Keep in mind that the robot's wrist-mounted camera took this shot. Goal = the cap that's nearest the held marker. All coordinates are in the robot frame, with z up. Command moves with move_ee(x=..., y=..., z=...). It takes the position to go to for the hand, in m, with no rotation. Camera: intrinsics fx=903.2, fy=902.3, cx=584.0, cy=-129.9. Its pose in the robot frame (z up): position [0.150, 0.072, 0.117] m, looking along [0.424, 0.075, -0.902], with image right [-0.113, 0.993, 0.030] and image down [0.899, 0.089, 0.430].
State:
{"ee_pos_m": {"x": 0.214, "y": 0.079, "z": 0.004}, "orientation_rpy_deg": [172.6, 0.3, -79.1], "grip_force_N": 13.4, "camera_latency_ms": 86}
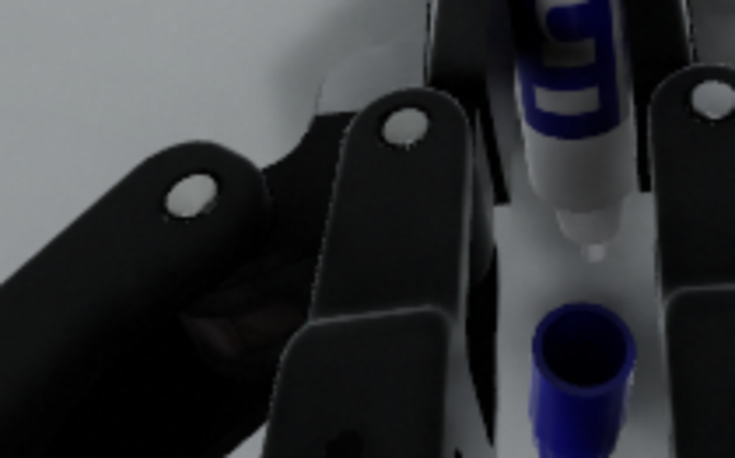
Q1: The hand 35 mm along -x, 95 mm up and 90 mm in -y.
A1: move_ee(x=0.179, y=-0.011, z=0.099)
